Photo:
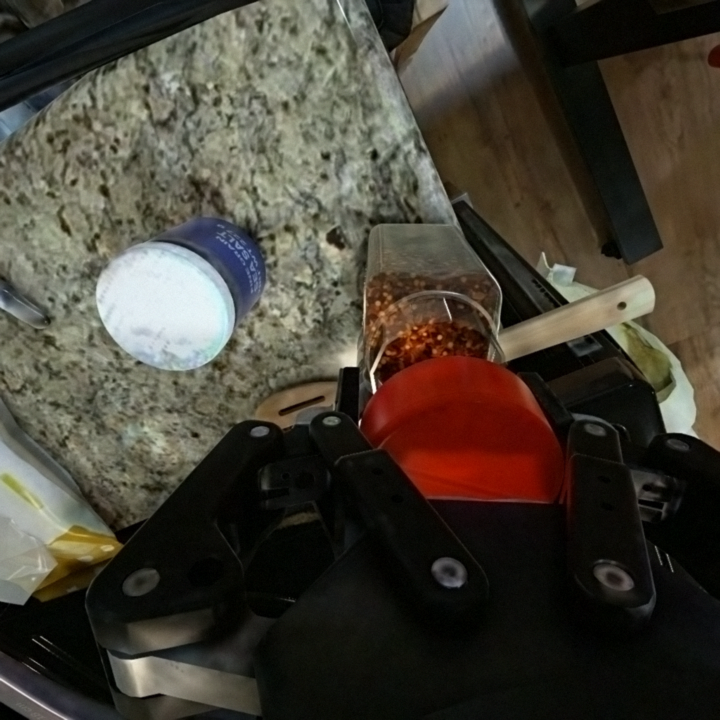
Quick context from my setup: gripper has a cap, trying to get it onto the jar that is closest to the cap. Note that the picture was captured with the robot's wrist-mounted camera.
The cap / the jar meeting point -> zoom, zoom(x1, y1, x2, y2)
zoom(330, 300, 590, 560)
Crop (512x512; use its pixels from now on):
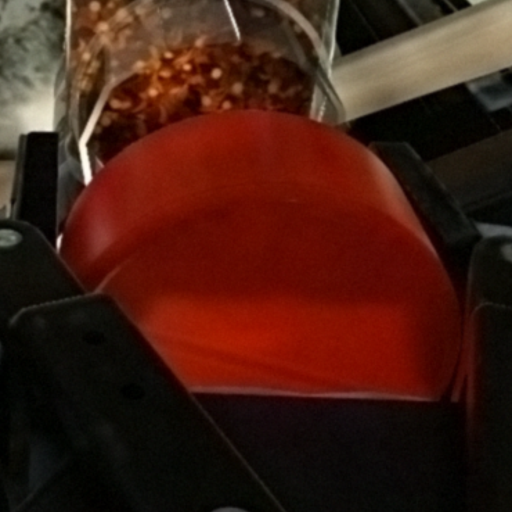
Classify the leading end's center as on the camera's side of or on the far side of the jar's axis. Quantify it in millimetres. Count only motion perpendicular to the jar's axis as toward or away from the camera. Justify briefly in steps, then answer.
Leading end at (233, 265), jar at (212, 157)
Gap along the axis ≈ 28.3 mm
Pushed straight on, it lands at (212, 171)
Its miss has a component of 13.2 px away from the camera
Scale that way ≈ 4.52 px/mm
Offset = 13.2 / 4.52 = 2.9 mm
Answer: far side, 2.9 mm
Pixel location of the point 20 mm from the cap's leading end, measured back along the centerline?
(253, 354)
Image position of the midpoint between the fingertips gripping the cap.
(203, 177)
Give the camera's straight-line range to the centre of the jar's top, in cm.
16.7 cm
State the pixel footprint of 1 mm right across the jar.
5.4
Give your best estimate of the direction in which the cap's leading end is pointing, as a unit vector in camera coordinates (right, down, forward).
[0.03, -0.47, 0.88]
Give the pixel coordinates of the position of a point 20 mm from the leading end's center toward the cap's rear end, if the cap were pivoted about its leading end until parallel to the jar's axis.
(253, 354)
